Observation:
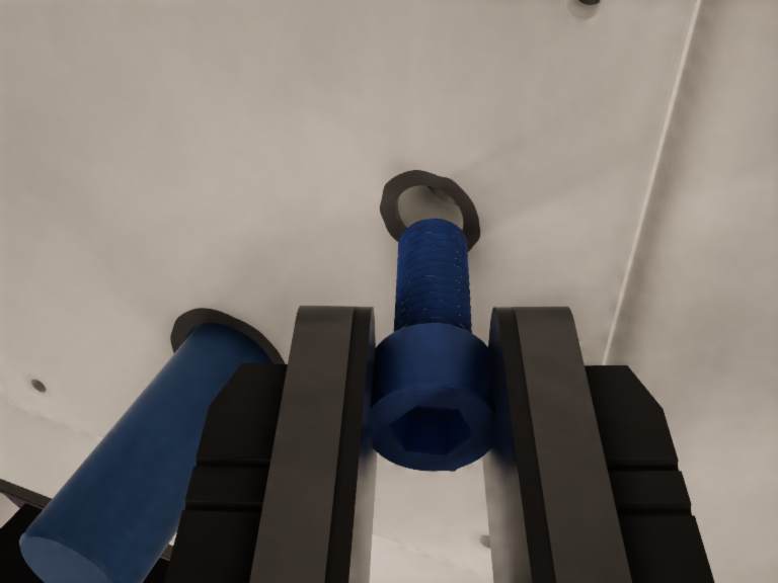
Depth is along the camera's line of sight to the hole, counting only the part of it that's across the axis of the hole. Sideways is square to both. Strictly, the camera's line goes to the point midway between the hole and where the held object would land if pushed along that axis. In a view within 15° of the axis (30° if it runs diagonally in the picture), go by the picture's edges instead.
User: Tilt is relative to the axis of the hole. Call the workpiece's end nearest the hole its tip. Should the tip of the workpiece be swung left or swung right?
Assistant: It should be swung right.
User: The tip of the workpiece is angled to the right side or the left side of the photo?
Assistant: It is angled to the left side.
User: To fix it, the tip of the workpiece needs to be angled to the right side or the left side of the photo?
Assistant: It needs to be angled to the right side.
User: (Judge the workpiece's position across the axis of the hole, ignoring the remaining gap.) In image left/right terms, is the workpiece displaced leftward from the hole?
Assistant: No
